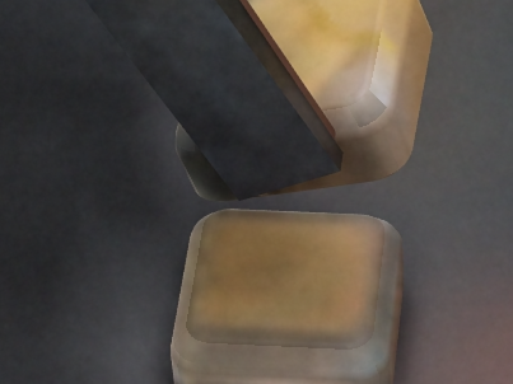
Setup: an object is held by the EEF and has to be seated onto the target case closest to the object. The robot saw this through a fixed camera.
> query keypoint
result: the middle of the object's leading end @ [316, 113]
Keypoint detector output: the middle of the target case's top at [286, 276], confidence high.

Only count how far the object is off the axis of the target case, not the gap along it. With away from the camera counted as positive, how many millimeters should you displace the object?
1 mm
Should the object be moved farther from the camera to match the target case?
Yes
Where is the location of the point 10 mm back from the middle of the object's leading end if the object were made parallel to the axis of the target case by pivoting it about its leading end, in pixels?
[313, 63]
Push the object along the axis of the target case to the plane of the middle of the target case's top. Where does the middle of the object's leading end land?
[327, 277]
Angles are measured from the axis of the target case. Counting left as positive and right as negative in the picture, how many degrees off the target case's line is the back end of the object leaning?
16°
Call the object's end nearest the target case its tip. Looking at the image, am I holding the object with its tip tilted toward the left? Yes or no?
No
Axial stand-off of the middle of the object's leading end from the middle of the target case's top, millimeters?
35 mm
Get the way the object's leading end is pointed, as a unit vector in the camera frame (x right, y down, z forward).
[0.32, 0.70, 0.63]
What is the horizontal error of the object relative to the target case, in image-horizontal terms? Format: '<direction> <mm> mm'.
right 6 mm
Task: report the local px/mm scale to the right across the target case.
6.5
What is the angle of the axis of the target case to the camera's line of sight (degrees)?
44°
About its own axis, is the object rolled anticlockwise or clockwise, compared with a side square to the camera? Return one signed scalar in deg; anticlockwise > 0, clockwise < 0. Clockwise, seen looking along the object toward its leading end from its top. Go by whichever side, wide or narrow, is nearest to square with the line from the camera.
-24
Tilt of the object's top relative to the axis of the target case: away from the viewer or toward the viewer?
Away
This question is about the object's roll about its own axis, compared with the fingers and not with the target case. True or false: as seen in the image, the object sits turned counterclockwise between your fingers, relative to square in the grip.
False
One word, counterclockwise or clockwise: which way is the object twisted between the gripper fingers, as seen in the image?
clockwise
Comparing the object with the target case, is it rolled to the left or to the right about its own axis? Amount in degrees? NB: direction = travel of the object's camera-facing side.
Left, 2°
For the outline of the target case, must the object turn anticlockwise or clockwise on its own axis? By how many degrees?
Anticlockwise, 2°
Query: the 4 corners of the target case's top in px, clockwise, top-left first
[202, 203], [392, 211], [374, 352], [176, 343]
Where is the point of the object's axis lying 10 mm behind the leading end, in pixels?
[294, 65]
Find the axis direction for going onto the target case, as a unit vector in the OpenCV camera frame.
[0.05, 0.72, 0.69]
